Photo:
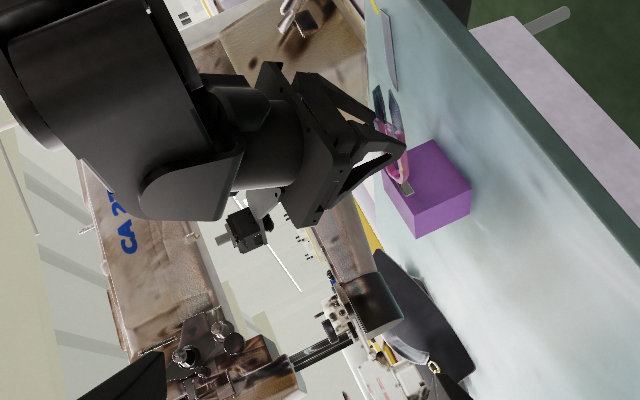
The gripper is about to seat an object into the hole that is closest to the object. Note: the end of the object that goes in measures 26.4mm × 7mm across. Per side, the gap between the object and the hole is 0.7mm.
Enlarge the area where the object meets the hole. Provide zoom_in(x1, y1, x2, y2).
zoom_in(320, 100, 460, 240)
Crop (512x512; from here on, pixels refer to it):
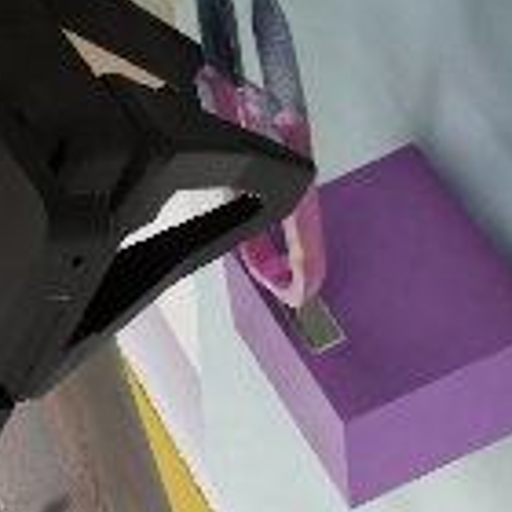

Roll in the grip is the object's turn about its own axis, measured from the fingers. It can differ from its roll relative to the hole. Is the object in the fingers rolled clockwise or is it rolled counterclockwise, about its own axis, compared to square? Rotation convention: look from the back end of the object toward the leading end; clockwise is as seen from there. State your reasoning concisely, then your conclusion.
Across its leading end, its midline runs from (273, 293) to (294, 276)
Square in the fingers, that would run from (271, 292) to (296, 277)
So it's rolled about 12° counterclockwise
So: Counterclockwise

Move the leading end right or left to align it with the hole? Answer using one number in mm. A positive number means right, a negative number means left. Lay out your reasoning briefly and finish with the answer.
Leading end at (284, 284), hole at (300, 302)
Gap along the axis ≈ 10.4 mm
Pushed straight in, it lands at (287, 310)
Its miss has a component of 13.8 px left
Scale that way ≈ 4.16 px/mm
Offset = 13.8 / 4.16 = 3.3 mm
So: 3.3

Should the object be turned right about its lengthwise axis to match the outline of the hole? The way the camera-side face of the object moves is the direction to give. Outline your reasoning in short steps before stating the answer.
Across its leading end, its midline runs from (273, 293) to (294, 276)
Matched to the hole, that would run from (270, 291) to (297, 278)
So it's rolled about 16° right
So: No

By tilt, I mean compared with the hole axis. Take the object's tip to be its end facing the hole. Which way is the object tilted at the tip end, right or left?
Right

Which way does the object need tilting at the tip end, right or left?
Left
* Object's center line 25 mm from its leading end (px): (272, 219)
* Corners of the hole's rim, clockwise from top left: (258, 270), (288, 256), (343, 336), (311, 350)
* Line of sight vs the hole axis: 36°
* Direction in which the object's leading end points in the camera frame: [0.23, 0.56, 0.80]
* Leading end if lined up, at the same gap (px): (297, 277)
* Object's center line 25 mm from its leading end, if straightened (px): (275, 220)
